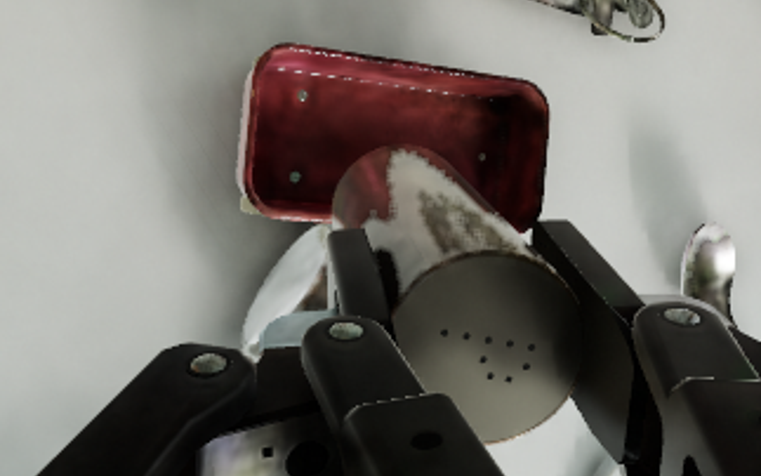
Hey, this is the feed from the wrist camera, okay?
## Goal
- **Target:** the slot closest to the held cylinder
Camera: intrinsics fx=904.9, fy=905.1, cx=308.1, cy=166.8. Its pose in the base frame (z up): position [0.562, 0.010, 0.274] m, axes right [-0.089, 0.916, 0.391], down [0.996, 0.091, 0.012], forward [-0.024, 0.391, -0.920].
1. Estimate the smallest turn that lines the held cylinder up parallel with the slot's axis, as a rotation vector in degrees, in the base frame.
[-17, -14, 0]

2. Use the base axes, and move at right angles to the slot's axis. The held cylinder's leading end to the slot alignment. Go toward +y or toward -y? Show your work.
Move toward the bottom of the picture ≈ -17.3 mm, along [1.00, 0.05, 0.00]
Move further from the camera ≈ 23.3 mm, along [-0.05, 1.00, 0.00]
y: -17.3 × 0.05 + 23.3 × 1.0 = 22.4 mm
So: +y

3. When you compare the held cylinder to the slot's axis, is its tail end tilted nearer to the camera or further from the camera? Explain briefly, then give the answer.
Leading end at (398, 210)
50 mm back along its center line: (442, 282)
If it were straight, that would be at (525, 225)
The difference has a component of 68.9 px nearer to the camera
At about 4.46 px/mm, that's 68.9 / 4.46 = 15.4 mm
Its tail end leans asin(15.4 / 50) = 18° that way, so its leading end points further from the camera
So: nearer

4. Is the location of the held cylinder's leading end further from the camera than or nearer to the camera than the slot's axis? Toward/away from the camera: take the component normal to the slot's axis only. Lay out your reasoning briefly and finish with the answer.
Leading end at (398, 210), slot at (409, 144)
Gap along the axis ≈ 37.5 mm
Pushed straight in, it lands at (333, 202)
Its miss has a component of 73.1 px nearer to the camera
Scale that way ≈ 3.14 px/mm
Offset = 73.1 / 3.14 = 23.3 mm
So: nearer

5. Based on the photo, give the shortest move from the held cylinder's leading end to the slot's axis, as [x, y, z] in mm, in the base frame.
[-18.5, 22.4, 0.0]

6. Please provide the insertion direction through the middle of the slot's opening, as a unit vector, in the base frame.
[0.00, 0.00, -1.00]

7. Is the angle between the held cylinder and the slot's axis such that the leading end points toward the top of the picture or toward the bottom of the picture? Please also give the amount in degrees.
13° up

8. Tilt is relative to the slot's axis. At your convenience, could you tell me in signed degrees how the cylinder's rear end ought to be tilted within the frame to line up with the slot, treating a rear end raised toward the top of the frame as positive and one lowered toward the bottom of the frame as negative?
+13°
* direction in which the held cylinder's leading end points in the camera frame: [-0.07, -0.22, 0.97]
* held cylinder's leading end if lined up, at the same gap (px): (483, 143)
